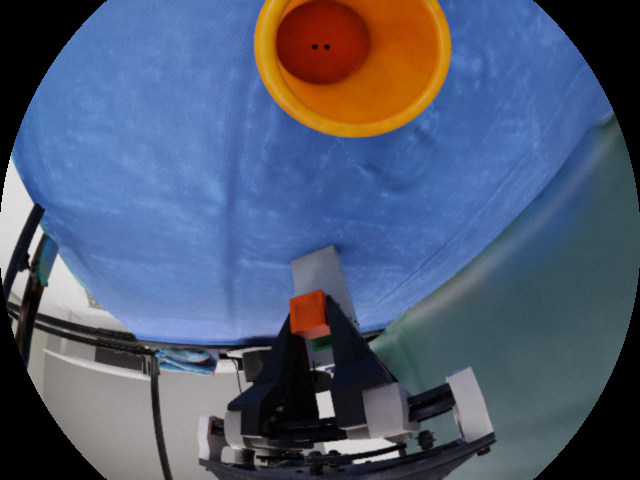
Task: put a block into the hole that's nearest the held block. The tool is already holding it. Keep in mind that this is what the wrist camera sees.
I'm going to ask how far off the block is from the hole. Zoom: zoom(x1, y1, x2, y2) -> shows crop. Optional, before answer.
zoom(270, 280, 370, 380)
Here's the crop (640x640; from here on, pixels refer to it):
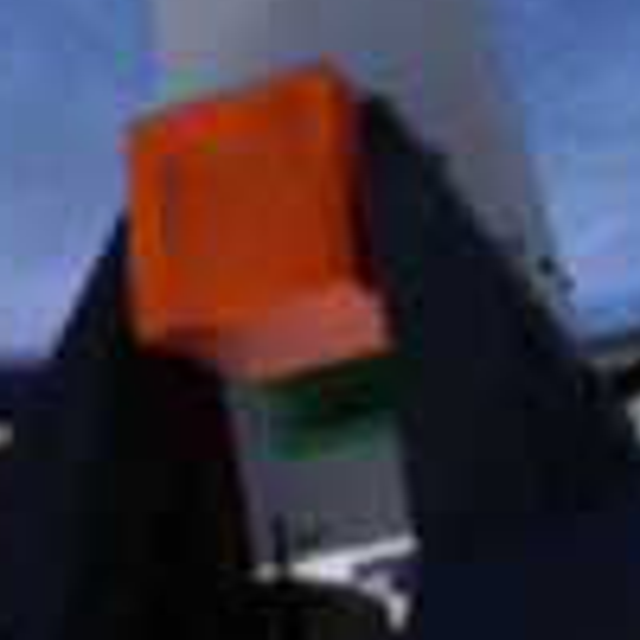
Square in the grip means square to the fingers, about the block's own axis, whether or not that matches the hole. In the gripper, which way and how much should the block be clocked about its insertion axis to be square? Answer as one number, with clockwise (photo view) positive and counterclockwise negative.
-5°
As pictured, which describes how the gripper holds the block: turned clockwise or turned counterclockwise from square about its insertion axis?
It's held turned clockwise from square.
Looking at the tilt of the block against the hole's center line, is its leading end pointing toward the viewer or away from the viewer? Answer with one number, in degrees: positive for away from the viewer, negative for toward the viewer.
-6
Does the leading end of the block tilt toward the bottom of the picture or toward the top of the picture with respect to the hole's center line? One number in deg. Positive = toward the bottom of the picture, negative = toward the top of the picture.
+1
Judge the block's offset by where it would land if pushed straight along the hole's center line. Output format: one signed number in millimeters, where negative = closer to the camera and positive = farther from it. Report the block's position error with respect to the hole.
-3.5
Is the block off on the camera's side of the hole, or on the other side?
the camera's side
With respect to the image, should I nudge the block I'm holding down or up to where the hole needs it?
down
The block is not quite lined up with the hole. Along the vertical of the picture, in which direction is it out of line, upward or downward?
Upward
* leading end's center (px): (333, 258)
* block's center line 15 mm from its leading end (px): (273, 224)
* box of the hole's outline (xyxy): [261, 203, 482, 435]
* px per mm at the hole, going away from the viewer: 6.9
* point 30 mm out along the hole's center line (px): (280, 282)
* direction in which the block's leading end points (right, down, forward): [0.44, 0.54, 0.72]
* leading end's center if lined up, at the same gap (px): (288, 286)
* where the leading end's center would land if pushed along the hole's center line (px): (406, 296)
